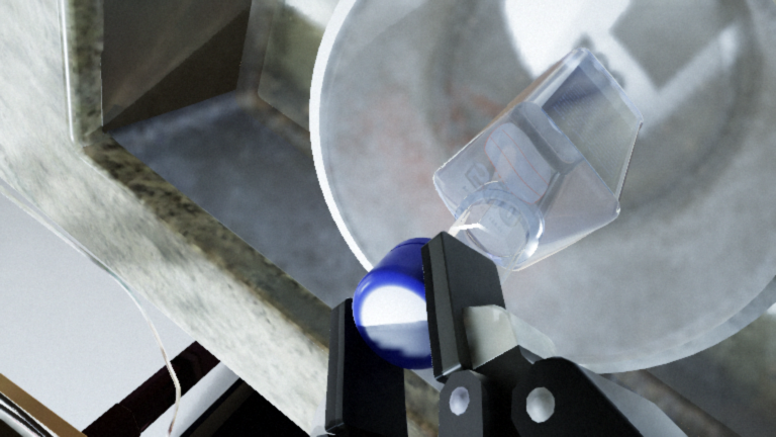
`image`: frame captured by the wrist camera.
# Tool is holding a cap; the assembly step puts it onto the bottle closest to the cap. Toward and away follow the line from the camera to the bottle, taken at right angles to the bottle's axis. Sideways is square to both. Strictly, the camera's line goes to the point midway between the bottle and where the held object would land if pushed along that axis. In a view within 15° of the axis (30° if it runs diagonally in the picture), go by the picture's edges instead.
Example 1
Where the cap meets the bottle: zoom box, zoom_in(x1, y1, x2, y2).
zoom_in(320, 120, 580, 380)
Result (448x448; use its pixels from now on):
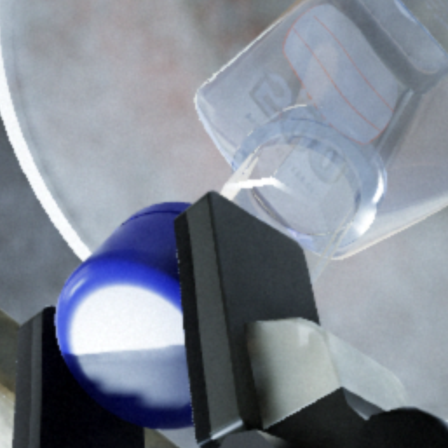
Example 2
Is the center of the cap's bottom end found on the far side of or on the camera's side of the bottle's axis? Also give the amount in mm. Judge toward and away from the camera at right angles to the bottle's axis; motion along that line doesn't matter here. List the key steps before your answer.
Leading end at (188, 286), bottle at (268, 235)
Gap along the axis ≈ 25.2 mm
Pushed straight on, it lands at (241, 214)
Its miss has a component of 1.4 px towards the camera
Scale that way ≈ 4.02 px/mm
Offset = 1.4 / 4.02 = 0.3 mm
So: 0.3 mm to the camera's side
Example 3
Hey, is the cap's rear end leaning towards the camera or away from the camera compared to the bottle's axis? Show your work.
Leading end at (188, 286)
20 mm back along its center line: (141, 344)
If it were straight, that would be at (134, 358)
The difference has a component of 14.0 px towards the camera
At about 4.26 px/mm, that's 14.0 / 4.26 = 3.3 mm
Its rear end leans asin(3.3 / 20) = 9° that way, so its leading end points away from the camera
So: Towards
